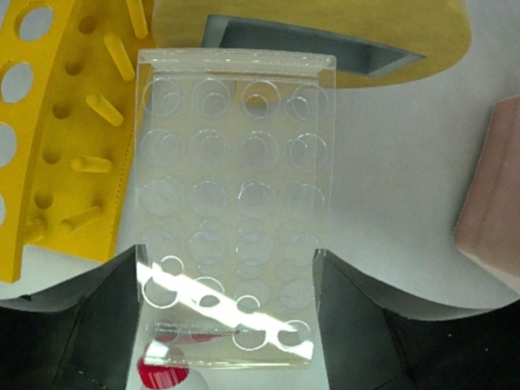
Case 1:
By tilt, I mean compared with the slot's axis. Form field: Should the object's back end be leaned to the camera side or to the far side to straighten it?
The back end should be leaned 5.4° to the camera side.
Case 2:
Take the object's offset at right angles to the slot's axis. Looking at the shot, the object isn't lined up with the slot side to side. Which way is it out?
Left
